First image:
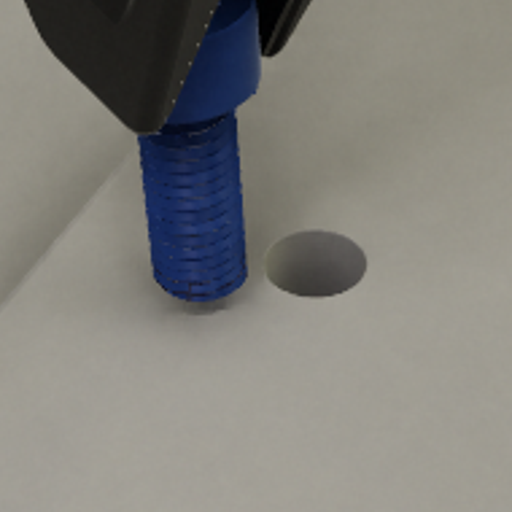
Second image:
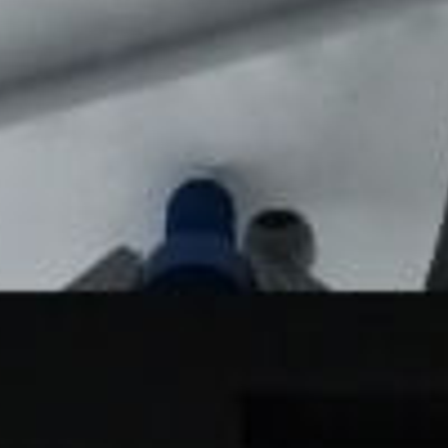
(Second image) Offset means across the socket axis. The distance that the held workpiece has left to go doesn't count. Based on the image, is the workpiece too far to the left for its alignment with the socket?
Yes

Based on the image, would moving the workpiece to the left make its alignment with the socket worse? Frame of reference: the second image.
Yes

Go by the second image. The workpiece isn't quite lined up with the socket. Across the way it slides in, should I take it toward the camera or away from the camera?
away

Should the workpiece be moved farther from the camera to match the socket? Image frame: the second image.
Yes

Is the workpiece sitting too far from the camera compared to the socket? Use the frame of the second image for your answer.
No

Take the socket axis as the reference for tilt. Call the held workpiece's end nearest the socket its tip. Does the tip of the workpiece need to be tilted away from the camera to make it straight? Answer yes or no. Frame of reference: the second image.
no
